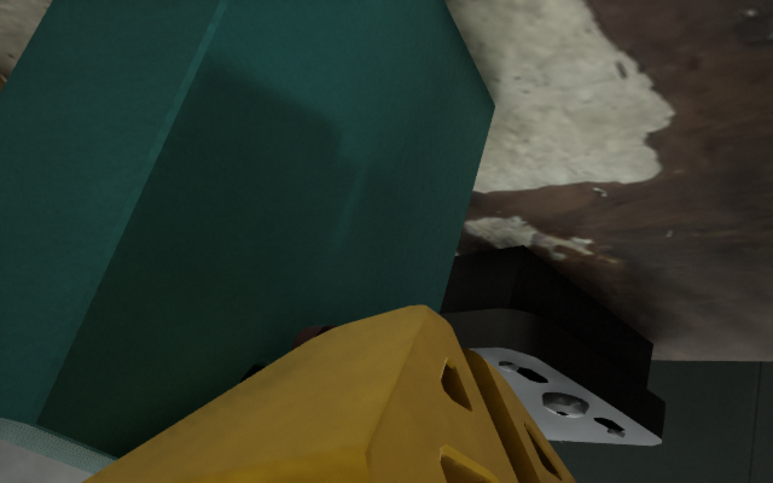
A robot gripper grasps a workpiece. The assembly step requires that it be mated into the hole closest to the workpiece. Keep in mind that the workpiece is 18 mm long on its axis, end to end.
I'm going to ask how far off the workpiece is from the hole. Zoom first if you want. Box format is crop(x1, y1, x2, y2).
crop(140, 213, 410, 483)
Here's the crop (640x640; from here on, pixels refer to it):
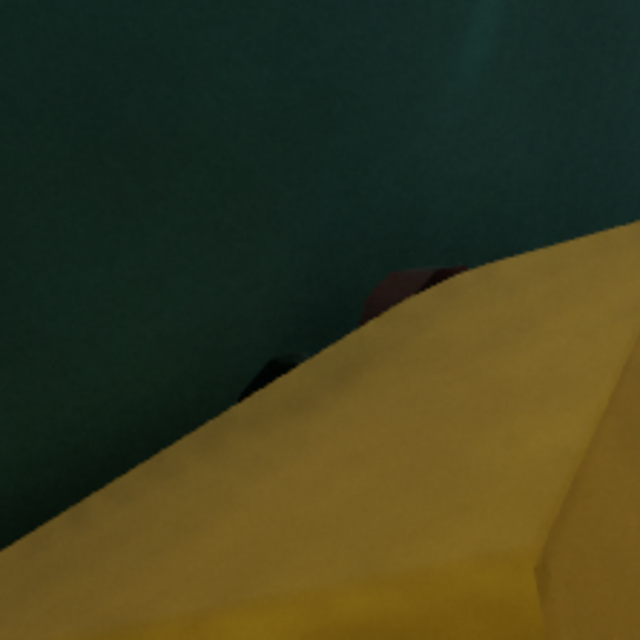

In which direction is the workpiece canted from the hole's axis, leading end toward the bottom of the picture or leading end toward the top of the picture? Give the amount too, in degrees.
down, 7.4°

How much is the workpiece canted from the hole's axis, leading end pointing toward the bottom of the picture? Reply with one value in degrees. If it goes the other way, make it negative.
7.4

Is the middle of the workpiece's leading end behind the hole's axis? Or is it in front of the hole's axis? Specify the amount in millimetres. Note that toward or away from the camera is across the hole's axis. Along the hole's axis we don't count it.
behind, 0.8 mm

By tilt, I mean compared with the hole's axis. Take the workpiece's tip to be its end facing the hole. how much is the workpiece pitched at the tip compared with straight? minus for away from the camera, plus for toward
-9.5°

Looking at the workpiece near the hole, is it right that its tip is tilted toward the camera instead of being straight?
No

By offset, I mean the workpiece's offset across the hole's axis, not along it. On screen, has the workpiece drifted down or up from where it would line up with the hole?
Up

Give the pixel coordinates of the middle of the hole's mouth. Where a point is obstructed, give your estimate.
(284, 452)

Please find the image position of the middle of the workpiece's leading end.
(412, 352)

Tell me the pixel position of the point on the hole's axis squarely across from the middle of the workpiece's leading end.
(381, 470)

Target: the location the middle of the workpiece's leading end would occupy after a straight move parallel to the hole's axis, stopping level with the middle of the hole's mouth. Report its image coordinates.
(315, 337)
